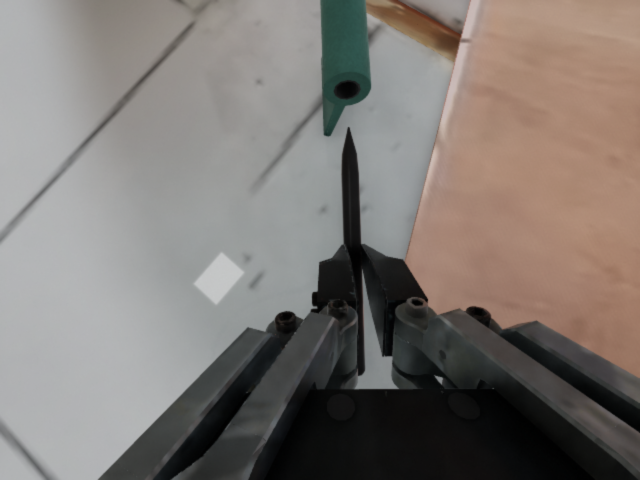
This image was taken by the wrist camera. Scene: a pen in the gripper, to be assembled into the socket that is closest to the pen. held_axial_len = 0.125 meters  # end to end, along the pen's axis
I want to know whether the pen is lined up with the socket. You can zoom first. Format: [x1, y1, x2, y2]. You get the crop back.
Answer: [270, 50, 420, 200]
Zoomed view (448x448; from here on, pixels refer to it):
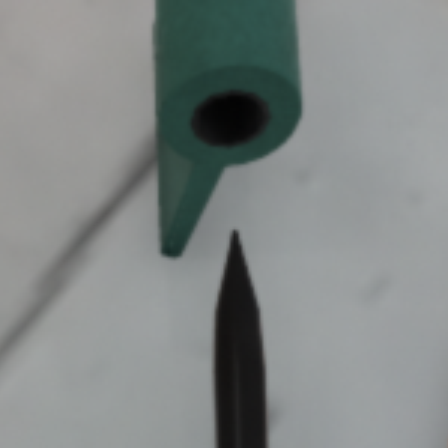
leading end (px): (234, 231)
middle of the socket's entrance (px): (230, 120)
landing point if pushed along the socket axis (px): (228, 113)
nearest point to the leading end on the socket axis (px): (236, 236)

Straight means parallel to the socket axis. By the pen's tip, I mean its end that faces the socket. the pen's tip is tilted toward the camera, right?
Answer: yes

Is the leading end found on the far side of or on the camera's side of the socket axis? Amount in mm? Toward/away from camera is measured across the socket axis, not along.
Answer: camera's side, 2 mm

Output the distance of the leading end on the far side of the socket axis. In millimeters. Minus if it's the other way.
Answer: -2
